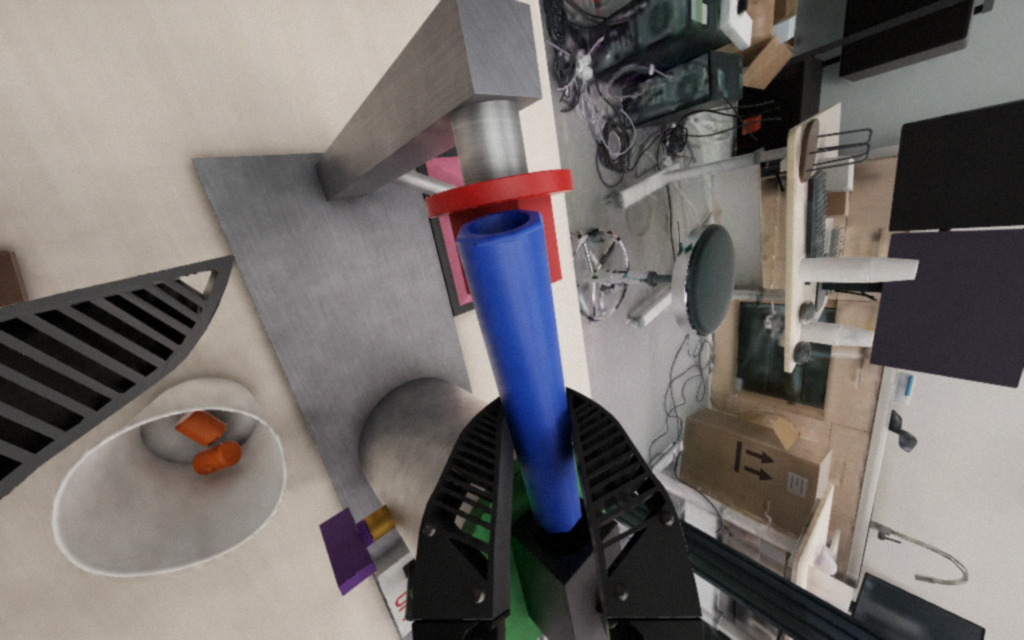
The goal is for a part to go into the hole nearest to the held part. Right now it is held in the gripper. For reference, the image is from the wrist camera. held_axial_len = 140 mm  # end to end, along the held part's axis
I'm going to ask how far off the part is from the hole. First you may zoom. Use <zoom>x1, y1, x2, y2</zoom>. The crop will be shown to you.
<zoom>390, 300, 670, 580</zoom>
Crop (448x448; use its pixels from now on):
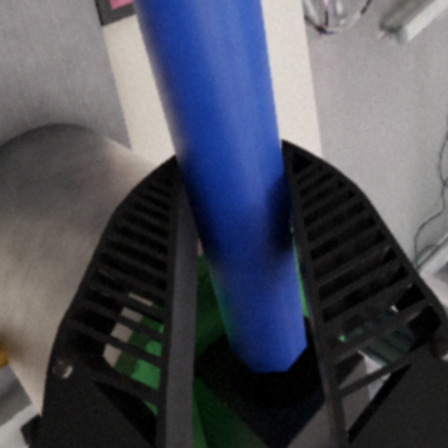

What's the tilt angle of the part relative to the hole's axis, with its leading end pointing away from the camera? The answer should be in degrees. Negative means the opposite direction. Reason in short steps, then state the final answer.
If it were straight, the part would be seen about 42° from end-on
It's seen about 27° from end-on
Its back end leans 42 - 27 = 15° nearer to the camera, so its leading end points further from the camera
Answer: 15

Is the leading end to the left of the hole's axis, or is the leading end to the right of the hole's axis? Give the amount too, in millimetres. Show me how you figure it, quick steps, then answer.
Leading end at (268, 334), hole at (273, 361)
Gap along the axis ≈ 7.9 mm
Pushed straight in, it lands at (271, 354)
Its miss has a component of 0.8 px to the left
Scale that way ≈ 3.32 px/mm
Offset = 0.8 / 3.32 = 0.2 mm
Answer: Left, 0.2 mm

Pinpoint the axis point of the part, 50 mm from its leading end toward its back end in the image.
(246, 230)

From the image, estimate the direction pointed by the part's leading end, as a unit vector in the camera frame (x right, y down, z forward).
[0.18, 0.82, 0.54]
